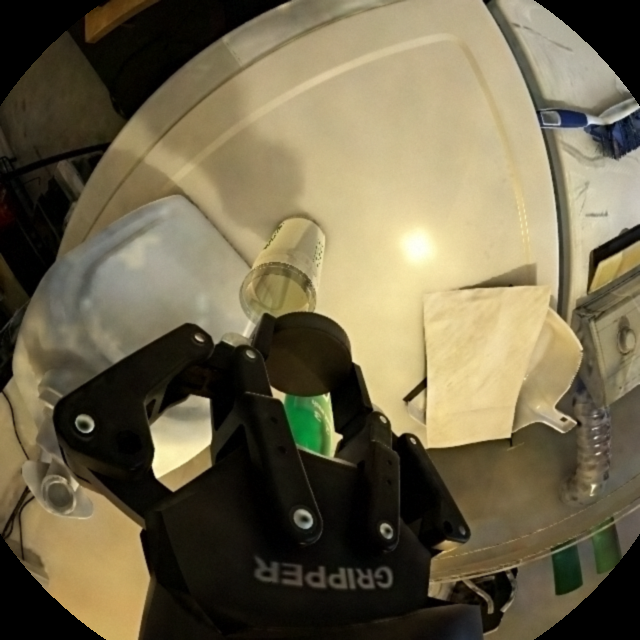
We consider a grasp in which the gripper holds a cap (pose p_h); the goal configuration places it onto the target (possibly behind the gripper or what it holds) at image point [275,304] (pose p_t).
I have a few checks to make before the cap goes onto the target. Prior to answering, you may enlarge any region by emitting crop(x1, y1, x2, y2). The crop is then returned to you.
crop(230, 220, 440, 430)
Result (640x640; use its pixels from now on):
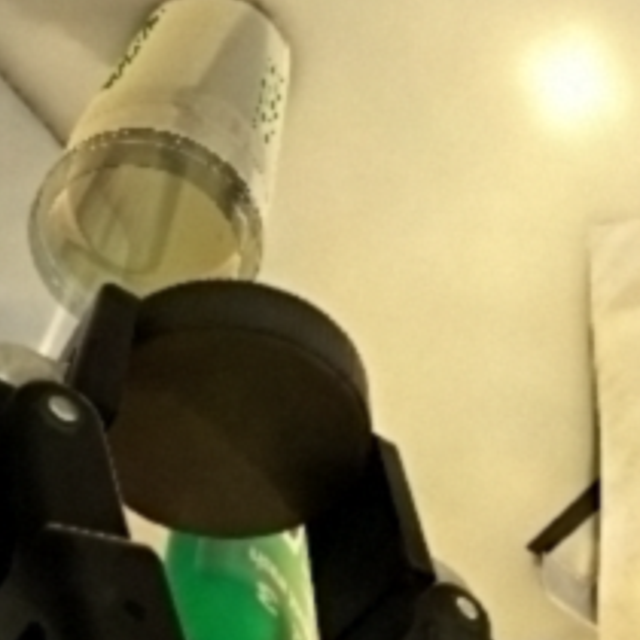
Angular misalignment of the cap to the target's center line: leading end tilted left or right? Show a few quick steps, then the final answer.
Leading end at (227, 397)
10 mm back along its center line: (223, 434)
If it were straight, that would be at (220, 437)
The difference has a component of 2.1 px right
At about 5.78 px/mm, that's 2.1 / 5.78 = 0.4 mm
Its rear end leans asin(0.4 / 10) = 2° that way, so its leading end points left
=> left
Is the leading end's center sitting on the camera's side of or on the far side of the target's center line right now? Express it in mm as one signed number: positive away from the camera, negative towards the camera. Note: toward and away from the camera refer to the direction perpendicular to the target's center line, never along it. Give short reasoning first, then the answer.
Leading end at (227, 397), target at (139, 256)
Gap along the axis ≈ 19.2 mm
Pushed straight on, it lands at (238, 330)
Its miss has a component of 47.0 px away from the camera
Scale that way ≈ 4.02 px/mm
Offset = 47.0 / 4.02 = 11.7 mm
=> 11.7
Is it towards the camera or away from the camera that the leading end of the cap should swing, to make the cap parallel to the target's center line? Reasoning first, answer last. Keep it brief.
If it were straight, the cap would be seen about 45° from end-on
It's seen about 40° from end-on
Its rear end leans 45 - 40 = 5° towards the camera, so its leading end points away from the camera
=> towards
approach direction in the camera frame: [0.07, -0.61, 0.79]
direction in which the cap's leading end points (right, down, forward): [0.01, -0.55, 0.83]
